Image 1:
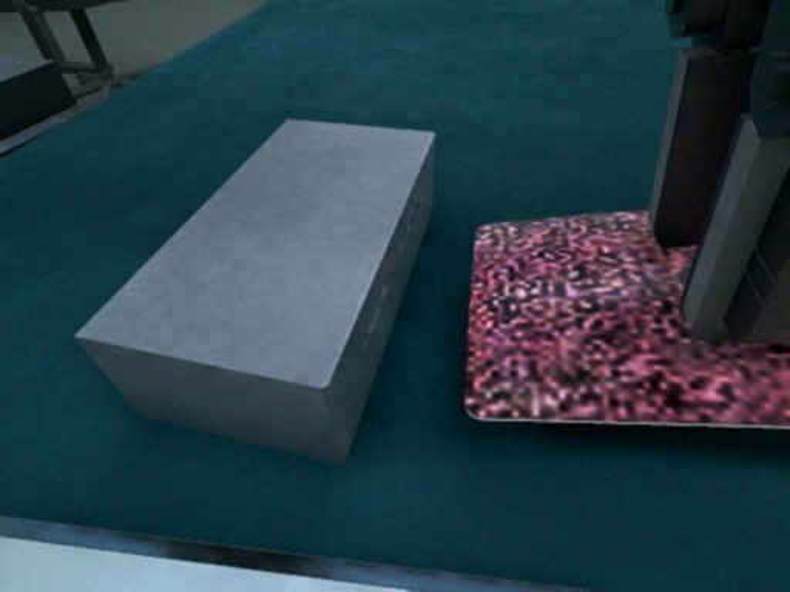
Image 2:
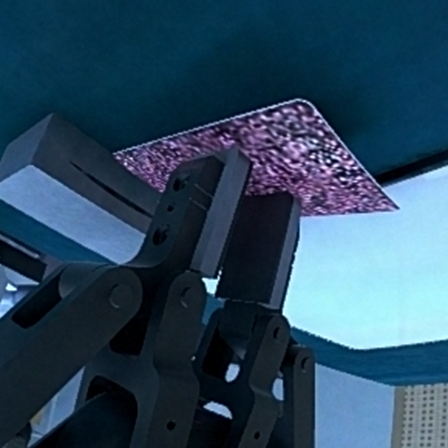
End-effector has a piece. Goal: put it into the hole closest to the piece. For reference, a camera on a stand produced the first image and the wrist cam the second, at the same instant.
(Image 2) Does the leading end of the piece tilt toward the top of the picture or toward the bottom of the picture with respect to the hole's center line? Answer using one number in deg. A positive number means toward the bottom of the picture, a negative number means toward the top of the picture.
-5
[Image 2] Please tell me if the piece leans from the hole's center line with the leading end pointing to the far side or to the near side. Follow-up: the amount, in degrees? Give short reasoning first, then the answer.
If it were straight, the piece would be seen about 47° from end-on
It's seen about 36° from end-on
Its back end leans 47 - 36 = 11° to the near side, so its leading end points to the far side
So: Far side, 11°
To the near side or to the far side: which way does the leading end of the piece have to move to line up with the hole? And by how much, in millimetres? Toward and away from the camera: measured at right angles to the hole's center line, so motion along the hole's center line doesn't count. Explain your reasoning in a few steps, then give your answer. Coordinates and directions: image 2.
Image 2: leading end at (165, 192), hole at (122, 199)
Image 1: leading end at (471, 299), hole at (398, 255)
Let g be the gap along the axis, d the offset away from image 2's camera, and s the offset downward in image 2
s ≈ 2.5 mm
In image 2 it looks 17.4 mm out along the axis: 0.66 g + 0.75 d - 0.01 s = 17.4
In image 1 it looks 16.8 mm out along the axis: 0.98 g - 0.03 d - 0.2 s = 16.8
Solving: g = 17.9 mm, d = 7.5 mm
So: Near side, 7.5 mm
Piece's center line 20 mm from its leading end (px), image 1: (570, 294)
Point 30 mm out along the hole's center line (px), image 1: (533, 274)
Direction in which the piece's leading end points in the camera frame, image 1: [-0.96, 0.05, 0.27]
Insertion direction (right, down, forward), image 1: [-0.97, -0.16, 0.19]
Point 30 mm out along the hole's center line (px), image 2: (173, 183)
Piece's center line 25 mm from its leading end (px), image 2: (206, 187)
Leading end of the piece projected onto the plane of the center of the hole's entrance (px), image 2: (136, 201)
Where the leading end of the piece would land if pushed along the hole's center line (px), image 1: (390, 286)
